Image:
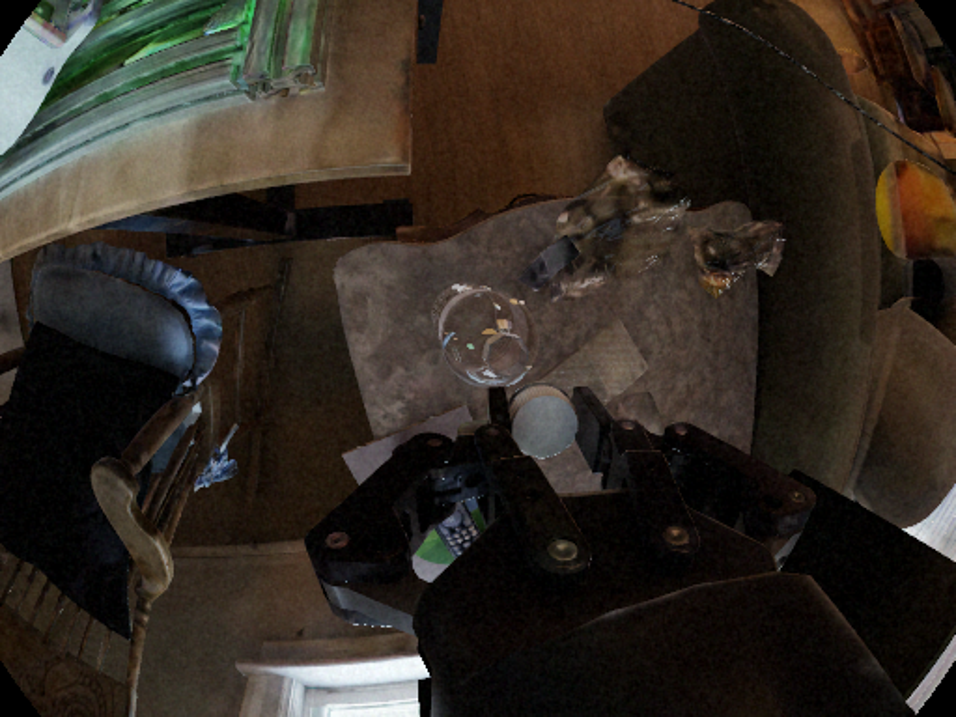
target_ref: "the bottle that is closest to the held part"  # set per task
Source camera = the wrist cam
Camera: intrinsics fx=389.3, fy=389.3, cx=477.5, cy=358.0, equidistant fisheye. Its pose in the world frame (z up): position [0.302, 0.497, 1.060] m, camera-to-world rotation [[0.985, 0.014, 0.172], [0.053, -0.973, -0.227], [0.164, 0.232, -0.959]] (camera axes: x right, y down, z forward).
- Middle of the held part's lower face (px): (538, 415)
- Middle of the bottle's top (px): (508, 356)
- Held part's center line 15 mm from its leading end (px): (545, 427)
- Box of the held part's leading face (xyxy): [504, 381, 572, 446]
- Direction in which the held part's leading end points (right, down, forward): [-0.02, -0.19, 0.98]
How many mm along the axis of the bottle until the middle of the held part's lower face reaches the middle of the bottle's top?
Can't tell exactly at this size: about 45 to 67 mm. A closer look would settle it.
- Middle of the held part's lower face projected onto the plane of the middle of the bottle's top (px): (512, 383)
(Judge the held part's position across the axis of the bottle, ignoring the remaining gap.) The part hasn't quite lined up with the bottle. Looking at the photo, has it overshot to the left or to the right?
It has overshot to the right.
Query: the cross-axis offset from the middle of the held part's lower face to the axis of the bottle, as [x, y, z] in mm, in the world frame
[-3.5, 14.9, 0.0]
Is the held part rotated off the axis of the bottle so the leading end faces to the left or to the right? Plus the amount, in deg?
Right, 8.4 degrees
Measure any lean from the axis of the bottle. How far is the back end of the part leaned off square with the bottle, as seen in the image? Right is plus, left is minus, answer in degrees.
-8.4°
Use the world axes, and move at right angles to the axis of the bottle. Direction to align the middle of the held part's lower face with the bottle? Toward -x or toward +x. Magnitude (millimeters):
-x, 3.5 mm
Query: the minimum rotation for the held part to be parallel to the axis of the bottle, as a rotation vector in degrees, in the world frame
[2, 8, 0]
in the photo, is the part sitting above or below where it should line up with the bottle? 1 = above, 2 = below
2
